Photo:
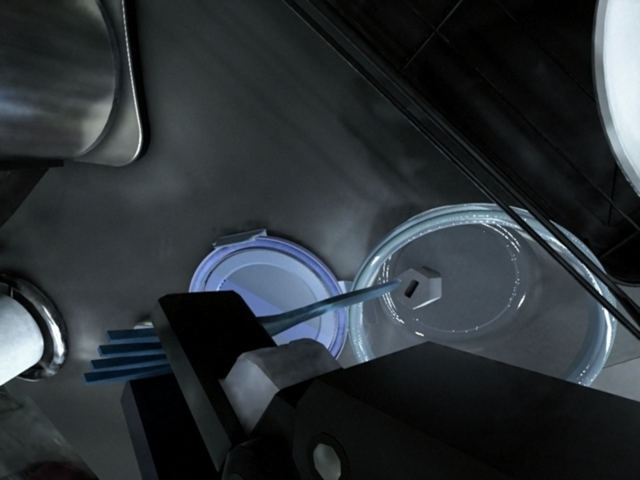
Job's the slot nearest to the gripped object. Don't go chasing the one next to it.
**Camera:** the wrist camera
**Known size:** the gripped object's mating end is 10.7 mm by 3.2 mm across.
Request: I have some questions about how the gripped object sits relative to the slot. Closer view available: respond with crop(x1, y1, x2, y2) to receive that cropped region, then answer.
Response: crop(340, 240, 440, 340)
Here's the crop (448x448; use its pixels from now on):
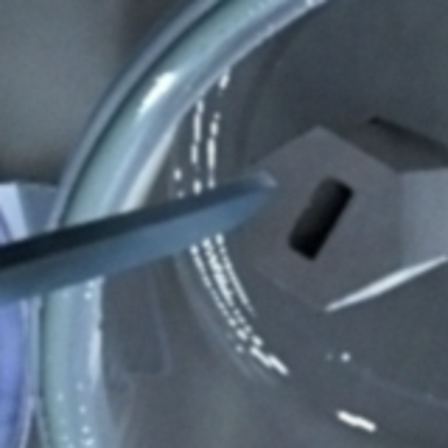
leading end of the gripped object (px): (257, 197)
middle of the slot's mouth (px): (319, 217)
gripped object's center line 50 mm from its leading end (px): (89, 244)
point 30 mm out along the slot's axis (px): (250, 228)
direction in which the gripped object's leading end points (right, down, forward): [0.56, 0.01, 0.83]
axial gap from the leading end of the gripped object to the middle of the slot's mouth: 24.0 mm
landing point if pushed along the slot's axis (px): (311, 191)
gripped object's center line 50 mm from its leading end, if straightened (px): (101, 214)
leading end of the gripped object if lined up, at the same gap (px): (265, 225)
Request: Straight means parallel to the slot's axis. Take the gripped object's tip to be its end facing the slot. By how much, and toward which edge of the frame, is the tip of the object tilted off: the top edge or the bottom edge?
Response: 3° toward the top edge
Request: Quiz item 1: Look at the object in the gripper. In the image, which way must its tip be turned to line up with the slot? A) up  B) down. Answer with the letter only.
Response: B
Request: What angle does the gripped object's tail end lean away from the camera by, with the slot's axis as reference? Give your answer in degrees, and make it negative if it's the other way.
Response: 2
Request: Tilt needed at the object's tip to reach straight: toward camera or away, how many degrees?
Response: Away, 2°
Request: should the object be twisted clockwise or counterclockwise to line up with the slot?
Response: counterclockwise
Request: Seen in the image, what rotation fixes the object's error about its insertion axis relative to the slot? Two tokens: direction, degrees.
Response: anticlockwise 17
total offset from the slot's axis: 4.0 mm
